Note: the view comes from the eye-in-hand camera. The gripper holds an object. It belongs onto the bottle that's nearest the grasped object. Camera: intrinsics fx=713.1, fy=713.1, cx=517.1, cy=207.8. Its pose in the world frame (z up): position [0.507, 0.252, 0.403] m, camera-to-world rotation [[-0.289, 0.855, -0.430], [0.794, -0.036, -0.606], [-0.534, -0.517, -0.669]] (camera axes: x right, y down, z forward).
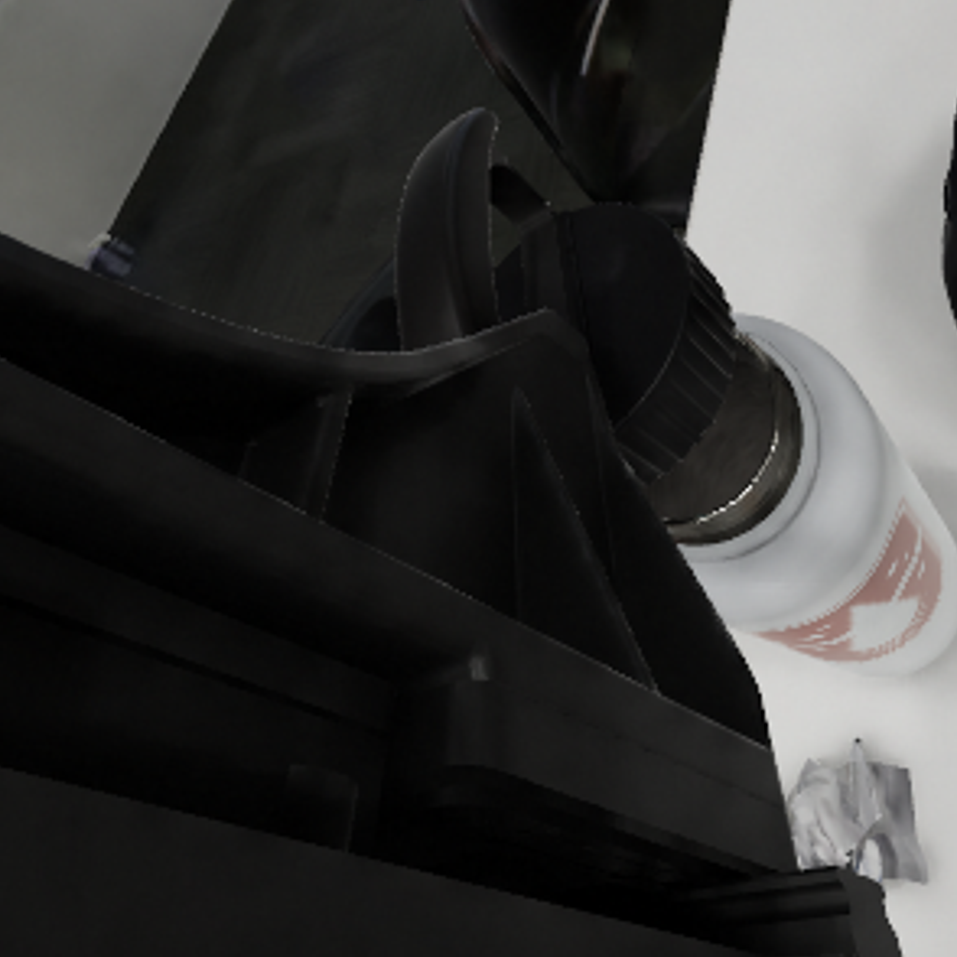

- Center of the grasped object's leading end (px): [611, 364]
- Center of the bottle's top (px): [672, 413]
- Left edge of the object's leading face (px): [507, 399]
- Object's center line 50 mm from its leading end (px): [483, 262]
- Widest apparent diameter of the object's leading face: 274 px
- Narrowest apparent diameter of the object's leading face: 204 px
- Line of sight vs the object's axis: 43°
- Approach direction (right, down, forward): [0.53, 0.52, 0.67]
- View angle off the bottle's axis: 29°
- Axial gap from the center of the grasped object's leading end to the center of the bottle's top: 27.0 mm
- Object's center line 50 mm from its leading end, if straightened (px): [503, 275]
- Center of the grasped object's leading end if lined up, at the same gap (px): [629, 378]

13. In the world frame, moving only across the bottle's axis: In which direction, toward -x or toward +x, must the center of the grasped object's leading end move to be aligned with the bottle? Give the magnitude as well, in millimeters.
+x, 3.0 mm

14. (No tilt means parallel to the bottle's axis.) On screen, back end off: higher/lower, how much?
Higher, 6°

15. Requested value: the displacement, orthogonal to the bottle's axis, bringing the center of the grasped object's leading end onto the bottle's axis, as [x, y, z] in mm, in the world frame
[3.0, 6.0, 0.0]

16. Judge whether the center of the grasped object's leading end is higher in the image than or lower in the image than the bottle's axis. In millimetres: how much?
Higher, 4.8 mm

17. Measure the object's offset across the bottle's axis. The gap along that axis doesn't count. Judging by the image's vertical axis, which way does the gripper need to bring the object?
Down

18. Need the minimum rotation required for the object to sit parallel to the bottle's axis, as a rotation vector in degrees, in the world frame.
[-8, 4, 0]
